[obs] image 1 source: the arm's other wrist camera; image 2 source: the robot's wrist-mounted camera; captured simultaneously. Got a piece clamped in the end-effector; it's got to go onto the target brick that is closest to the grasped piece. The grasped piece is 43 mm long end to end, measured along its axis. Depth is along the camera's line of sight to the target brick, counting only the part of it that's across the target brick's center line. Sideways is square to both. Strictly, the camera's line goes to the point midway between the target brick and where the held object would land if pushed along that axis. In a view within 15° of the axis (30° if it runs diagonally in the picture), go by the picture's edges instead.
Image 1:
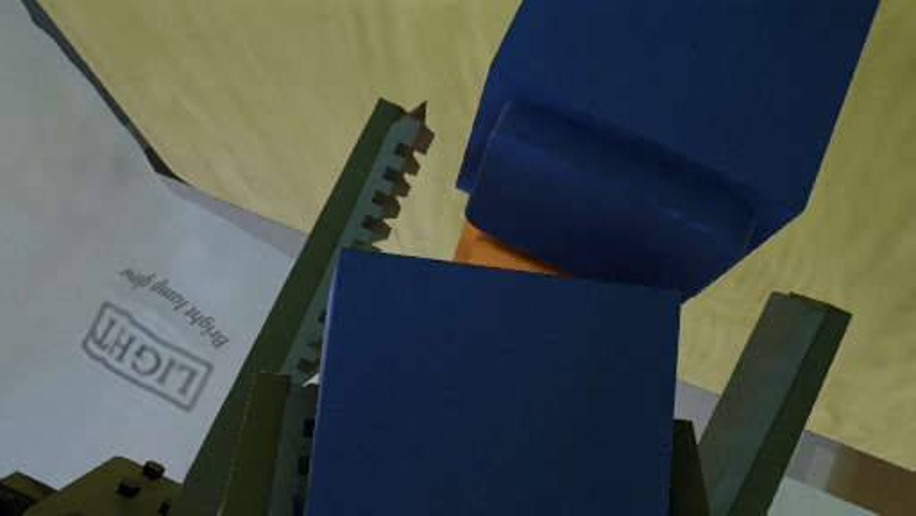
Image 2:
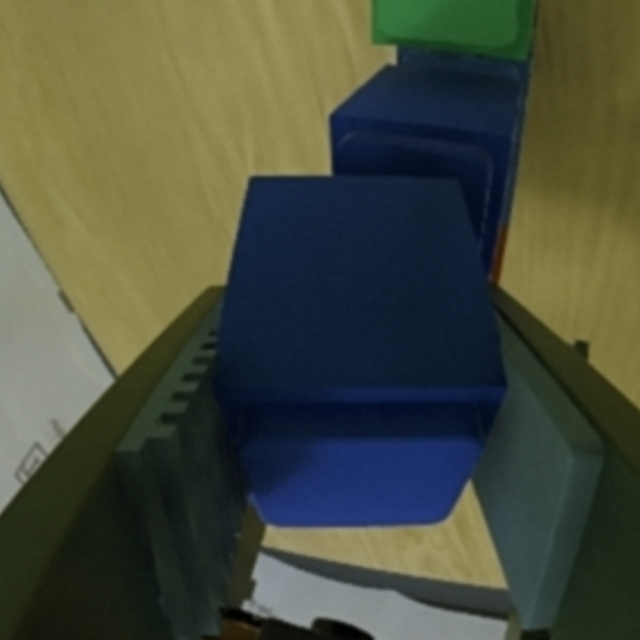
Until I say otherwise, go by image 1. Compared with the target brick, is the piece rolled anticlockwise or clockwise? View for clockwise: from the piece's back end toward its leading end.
Clockwise
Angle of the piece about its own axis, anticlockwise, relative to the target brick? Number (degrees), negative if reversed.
-4
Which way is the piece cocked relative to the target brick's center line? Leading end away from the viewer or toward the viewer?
Toward
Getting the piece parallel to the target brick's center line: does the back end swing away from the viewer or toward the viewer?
Toward
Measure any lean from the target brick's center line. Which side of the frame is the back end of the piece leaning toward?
Right
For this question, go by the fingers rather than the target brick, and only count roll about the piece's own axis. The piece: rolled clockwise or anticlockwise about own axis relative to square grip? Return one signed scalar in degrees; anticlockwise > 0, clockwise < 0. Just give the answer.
-1
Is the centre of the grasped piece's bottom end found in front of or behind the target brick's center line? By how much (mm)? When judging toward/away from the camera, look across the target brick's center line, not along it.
Behind, 2.9 mm
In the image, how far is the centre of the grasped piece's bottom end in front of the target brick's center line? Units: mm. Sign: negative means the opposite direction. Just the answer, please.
-2.9
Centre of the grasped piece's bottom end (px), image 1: [484, 292]
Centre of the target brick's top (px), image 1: [588, 235]
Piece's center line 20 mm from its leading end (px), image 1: [465, 485]
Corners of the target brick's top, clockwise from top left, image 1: [489, 129], [755, 252], [667, 320], [458, 222]
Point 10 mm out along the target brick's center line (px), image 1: [552, 319]
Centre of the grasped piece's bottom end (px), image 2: [351, 252]
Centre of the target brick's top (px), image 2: [407, 215]
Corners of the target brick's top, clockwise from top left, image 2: [332, 137], [493, 158], [474, 288], [338, 264]
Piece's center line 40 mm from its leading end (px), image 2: [357, 468]
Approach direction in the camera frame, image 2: [0.28, -0.71, 0.64]
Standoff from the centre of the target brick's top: 9.5 mm
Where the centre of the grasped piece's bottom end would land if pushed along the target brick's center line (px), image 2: [367, 224]
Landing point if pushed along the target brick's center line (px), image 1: [519, 216]
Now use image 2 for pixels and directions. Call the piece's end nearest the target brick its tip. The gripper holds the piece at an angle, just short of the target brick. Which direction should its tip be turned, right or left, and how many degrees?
Right, 20 degrees
